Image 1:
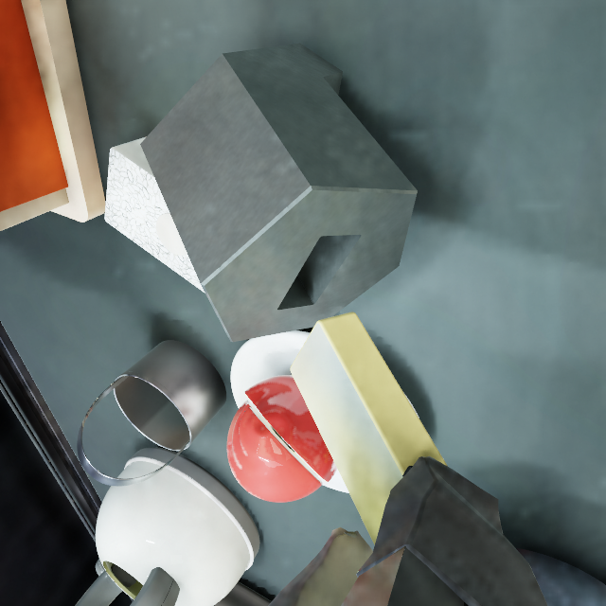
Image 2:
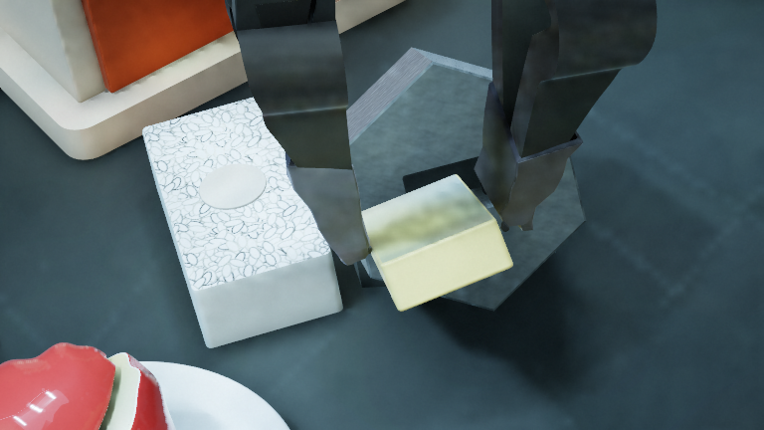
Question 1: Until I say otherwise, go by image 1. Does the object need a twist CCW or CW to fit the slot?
It needs a 7° twist CW.
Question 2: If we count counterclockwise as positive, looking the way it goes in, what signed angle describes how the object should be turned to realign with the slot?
-7°
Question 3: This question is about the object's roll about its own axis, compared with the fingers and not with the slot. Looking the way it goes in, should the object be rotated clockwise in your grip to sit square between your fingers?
Yes
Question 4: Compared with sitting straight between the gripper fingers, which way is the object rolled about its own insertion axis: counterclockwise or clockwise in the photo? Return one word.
counterclockwise
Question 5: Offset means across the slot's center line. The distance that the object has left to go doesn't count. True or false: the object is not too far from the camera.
False
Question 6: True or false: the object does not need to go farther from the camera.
True
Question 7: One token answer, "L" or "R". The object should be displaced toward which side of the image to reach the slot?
R
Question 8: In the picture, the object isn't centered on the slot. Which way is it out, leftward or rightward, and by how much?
Leftward, 8.0 mm
